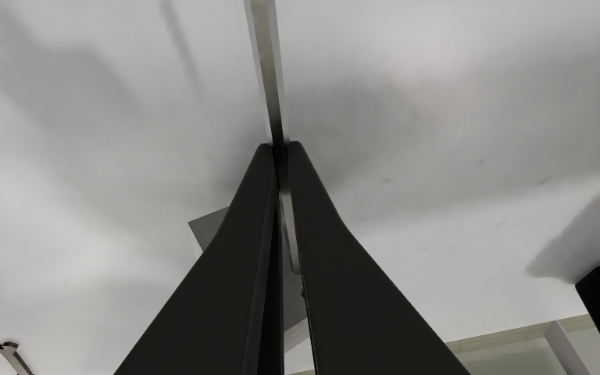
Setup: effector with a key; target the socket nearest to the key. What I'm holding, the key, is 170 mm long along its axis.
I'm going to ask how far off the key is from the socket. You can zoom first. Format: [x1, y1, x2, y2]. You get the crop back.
[250, 210, 360, 320]
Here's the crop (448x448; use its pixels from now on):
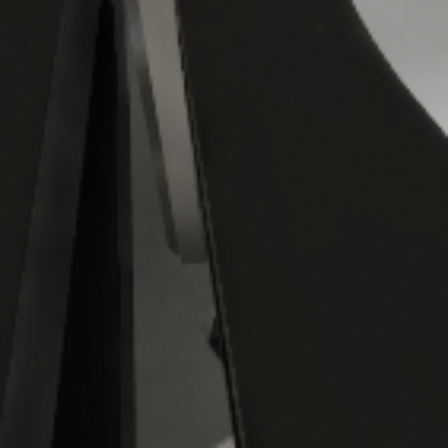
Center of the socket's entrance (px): (247, 326)
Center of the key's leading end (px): (191, 243)
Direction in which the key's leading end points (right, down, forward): [0.05, 0.61, 0.79]
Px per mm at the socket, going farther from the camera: 8.3
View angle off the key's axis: 24°
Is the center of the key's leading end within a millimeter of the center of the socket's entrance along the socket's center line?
No
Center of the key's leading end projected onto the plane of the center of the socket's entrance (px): (180, 303)
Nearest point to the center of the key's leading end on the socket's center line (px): (264, 266)
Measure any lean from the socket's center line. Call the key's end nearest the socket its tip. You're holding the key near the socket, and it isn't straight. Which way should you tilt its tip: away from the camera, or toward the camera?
toward
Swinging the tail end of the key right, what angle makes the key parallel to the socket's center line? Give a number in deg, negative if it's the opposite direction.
7
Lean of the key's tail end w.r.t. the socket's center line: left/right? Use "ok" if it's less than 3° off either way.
Left
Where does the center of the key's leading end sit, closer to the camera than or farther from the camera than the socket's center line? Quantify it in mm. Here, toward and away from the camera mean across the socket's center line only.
Farther, 0.6 mm
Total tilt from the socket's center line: 11°
